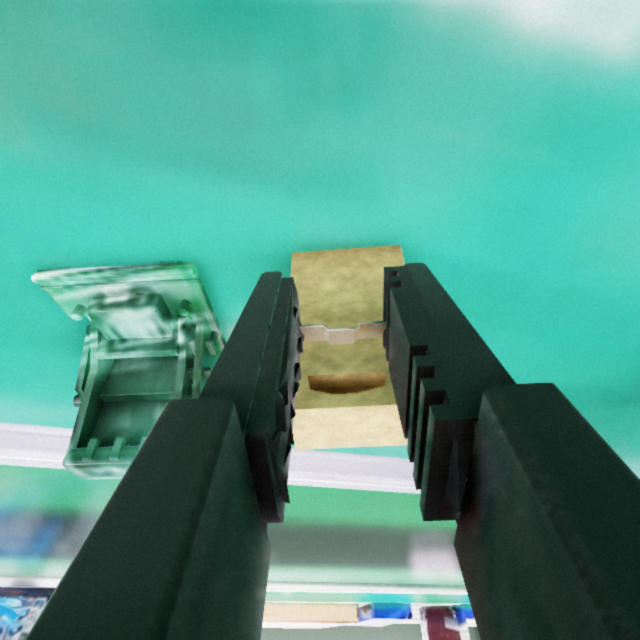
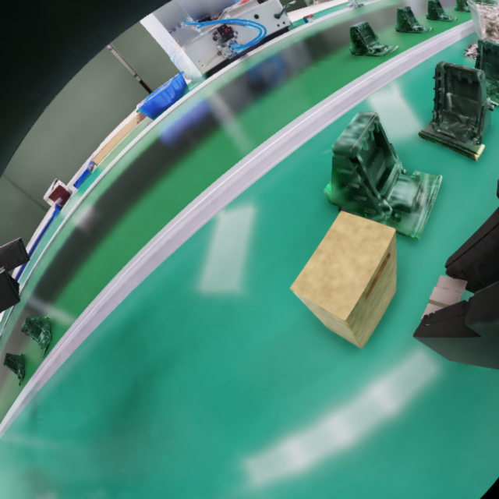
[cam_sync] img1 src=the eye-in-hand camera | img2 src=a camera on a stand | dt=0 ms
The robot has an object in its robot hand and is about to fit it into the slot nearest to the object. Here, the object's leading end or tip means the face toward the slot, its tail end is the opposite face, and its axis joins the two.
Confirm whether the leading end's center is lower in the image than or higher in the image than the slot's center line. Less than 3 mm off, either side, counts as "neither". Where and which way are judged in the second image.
neither
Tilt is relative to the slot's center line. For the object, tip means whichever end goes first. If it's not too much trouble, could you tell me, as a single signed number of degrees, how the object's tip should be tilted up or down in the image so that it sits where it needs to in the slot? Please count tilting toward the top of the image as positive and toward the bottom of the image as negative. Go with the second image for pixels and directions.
+8°
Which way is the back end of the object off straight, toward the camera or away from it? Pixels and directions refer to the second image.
Toward the camera, by 22°.
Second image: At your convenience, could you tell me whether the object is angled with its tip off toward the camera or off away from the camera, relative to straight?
Away
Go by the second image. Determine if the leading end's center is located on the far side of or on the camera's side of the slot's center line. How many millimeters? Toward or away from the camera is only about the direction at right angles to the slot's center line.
1.6 mm to the camera's side
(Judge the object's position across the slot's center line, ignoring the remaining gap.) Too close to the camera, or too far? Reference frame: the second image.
Too close.
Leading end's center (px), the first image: (345, 336)
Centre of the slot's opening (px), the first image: (347, 383)
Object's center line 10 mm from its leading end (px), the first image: (345, 321)
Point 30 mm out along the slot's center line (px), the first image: (342, 298)
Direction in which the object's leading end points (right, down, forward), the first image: [0.06, 0.30, 0.95]
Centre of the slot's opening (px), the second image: (378, 274)
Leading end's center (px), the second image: (431, 297)
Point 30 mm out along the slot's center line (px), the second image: (454, 310)
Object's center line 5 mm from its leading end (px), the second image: (444, 301)
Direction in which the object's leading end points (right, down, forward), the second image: [-0.39, -0.12, 0.91]
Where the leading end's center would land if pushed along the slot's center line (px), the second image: (378, 272)
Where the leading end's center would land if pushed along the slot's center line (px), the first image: (348, 389)
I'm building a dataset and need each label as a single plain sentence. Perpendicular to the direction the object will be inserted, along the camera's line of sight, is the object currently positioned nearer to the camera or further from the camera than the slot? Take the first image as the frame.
It is positioned nearer to the camera.
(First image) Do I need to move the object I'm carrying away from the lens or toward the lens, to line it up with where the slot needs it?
I need to move it away from the lens.
